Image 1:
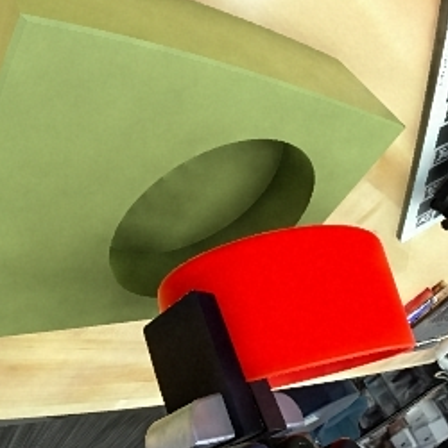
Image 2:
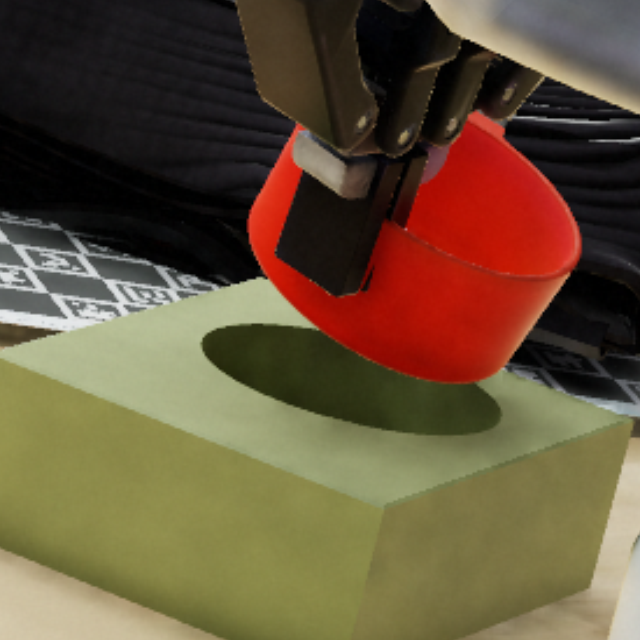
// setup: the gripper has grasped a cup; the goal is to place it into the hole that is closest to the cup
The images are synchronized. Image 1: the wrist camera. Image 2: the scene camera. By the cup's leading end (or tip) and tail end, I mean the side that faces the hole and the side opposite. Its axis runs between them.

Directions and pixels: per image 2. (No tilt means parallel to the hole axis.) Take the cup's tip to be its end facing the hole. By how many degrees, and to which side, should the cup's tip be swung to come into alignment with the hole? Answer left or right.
16 degrees, right
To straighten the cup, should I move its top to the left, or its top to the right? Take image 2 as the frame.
Top to the left
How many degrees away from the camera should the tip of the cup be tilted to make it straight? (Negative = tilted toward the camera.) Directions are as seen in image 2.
-12°
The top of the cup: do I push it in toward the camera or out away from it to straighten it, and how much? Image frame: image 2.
Out away from the camera, 12 degrees
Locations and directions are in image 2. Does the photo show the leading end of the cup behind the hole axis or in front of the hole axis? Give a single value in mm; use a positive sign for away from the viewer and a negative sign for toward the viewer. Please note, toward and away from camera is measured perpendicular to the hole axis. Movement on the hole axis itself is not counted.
8.3
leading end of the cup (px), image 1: x=269, y=267
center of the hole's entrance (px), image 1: x=217, y=227
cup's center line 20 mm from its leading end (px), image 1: x=284, y=329
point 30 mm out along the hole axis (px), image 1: x=262, y=301
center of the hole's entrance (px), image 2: x=351, y=378
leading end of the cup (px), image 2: x=375, y=292
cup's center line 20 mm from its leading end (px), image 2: x=415, y=227
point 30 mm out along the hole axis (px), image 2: x=381, y=259
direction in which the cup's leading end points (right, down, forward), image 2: [-0.46, 0.76, 0.46]
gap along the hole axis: 19.7 mm
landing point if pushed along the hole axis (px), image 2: x=355, y=369
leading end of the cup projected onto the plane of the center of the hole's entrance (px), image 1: x=239, y=221
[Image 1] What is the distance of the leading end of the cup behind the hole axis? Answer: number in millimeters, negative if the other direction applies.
4.2
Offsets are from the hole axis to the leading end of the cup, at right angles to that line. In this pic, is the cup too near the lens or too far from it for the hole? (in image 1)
Too far
